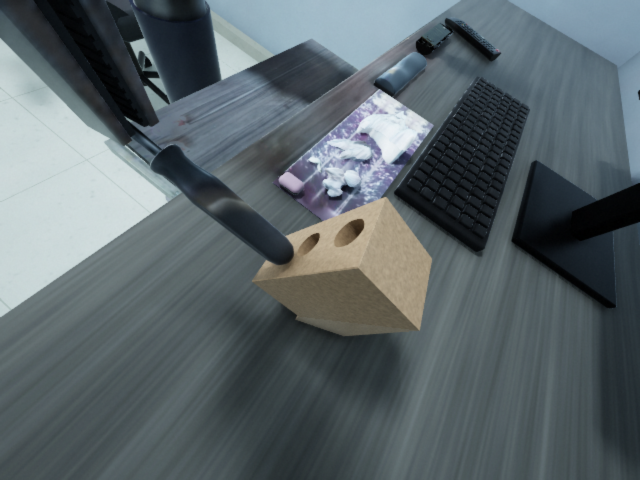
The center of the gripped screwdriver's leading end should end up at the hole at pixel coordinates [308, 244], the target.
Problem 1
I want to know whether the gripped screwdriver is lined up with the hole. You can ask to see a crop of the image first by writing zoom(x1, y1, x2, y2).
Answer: zoom(180, 150, 350, 320)
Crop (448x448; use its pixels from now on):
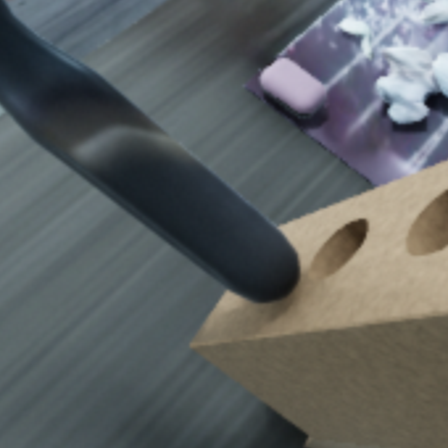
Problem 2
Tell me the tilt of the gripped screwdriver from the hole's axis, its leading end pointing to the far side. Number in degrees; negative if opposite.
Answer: 1
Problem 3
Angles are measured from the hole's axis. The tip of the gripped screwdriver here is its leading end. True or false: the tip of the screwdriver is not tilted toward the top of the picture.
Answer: False
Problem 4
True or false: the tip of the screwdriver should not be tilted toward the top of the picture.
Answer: True
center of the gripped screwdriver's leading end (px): [290, 288]
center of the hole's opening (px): [338, 249]
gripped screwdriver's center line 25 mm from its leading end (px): [212, 225]
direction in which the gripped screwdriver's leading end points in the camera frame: [0.67, 0.62, 0.41]
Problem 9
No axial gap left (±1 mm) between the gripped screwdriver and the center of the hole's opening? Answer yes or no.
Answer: yes
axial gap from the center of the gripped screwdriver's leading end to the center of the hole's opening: 0.4 mm
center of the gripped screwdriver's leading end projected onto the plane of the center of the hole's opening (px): [291, 289]
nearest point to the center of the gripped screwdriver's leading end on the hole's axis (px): [337, 248]
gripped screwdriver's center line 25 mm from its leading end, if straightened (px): [214, 223]
